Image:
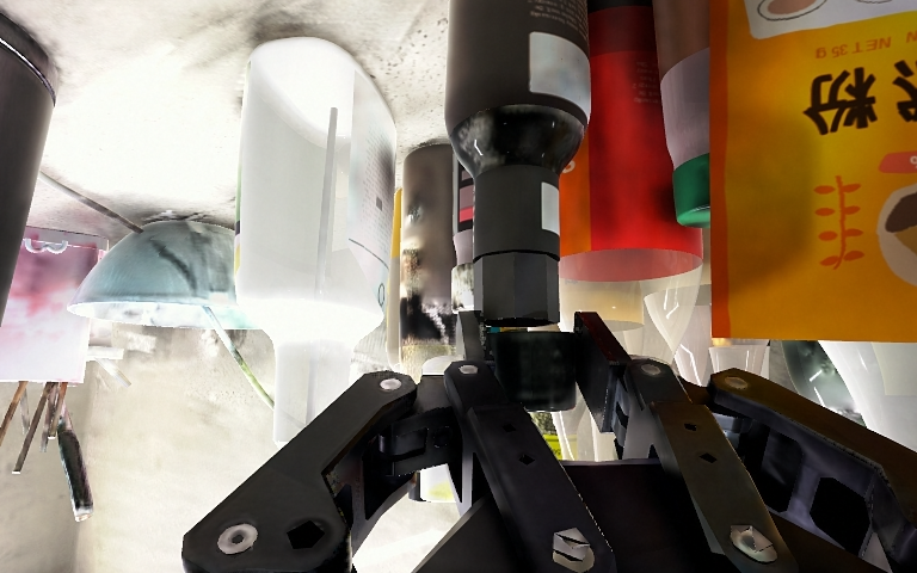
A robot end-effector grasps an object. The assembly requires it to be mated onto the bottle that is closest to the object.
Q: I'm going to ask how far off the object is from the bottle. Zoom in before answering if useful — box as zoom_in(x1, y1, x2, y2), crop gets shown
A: zoom_in(450, 250, 660, 460)
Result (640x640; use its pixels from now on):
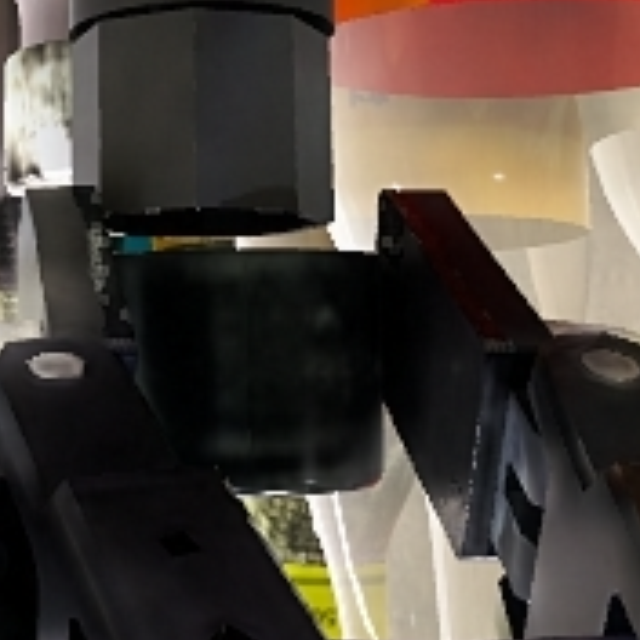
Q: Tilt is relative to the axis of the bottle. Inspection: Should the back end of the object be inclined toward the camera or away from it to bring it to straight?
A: The back end should be inclined 4° toward the camera.
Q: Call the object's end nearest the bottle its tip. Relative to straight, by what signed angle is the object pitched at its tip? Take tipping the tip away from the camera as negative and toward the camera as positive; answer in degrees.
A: +4°
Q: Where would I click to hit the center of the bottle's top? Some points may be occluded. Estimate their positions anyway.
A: (201,224)
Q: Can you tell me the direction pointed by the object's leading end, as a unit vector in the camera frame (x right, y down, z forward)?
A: [-0.01, -0.99, 0.13]
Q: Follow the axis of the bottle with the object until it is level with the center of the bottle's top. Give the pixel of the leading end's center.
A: (223,223)
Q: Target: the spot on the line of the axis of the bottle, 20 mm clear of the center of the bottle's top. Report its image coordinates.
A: (203,410)
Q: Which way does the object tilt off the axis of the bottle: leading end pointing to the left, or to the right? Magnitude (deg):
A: Left, 1°
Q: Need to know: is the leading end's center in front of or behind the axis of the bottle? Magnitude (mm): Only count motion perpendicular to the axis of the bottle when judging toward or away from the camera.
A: Can't tell exactly from this view: probably between 12 mm in front and 2 mm behind. I'd look again from closer, or from another side.
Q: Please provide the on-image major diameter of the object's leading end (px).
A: 307 px
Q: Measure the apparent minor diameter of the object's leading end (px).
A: 12 px
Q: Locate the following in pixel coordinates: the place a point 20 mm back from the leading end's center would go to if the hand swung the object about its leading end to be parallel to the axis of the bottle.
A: (227,442)
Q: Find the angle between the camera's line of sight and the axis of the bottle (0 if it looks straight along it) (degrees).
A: 83°
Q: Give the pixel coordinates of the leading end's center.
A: (224,255)
